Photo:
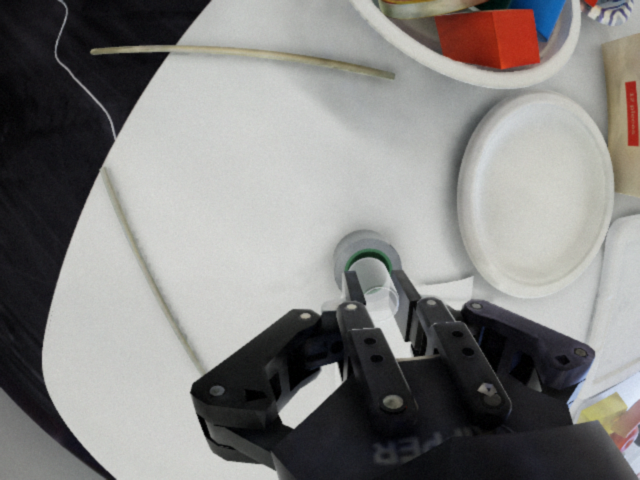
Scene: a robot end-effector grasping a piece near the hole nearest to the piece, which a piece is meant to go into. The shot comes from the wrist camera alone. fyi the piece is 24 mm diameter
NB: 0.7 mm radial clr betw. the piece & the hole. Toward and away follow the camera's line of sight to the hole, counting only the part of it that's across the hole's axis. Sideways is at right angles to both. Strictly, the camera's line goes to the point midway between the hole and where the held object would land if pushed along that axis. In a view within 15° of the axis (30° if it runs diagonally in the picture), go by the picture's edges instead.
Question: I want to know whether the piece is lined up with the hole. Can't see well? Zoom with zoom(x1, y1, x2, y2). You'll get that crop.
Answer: zoom(320, 240, 420, 340)
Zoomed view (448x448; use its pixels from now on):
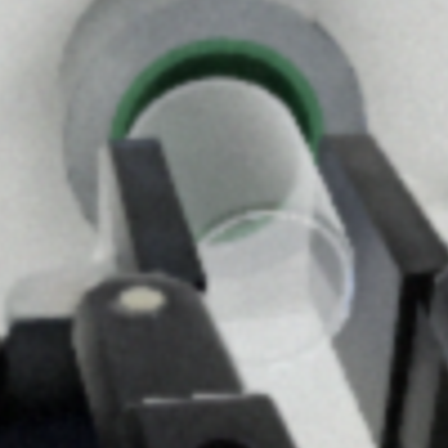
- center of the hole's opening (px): (218, 143)
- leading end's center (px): (213, 166)
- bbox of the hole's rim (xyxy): [123, 51, 311, 230]
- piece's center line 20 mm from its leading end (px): (241, 234)
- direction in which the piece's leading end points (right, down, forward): [-0.03, -0.29, 0.96]
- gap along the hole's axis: 7.3 mm
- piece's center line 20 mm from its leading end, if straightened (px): (236, 227)
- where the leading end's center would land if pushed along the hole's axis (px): (205, 147)
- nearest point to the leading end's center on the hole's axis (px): (226, 162)
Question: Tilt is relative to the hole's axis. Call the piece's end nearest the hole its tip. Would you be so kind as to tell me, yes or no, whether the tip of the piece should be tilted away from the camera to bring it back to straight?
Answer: Yes
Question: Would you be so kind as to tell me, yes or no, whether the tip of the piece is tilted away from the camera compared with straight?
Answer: No
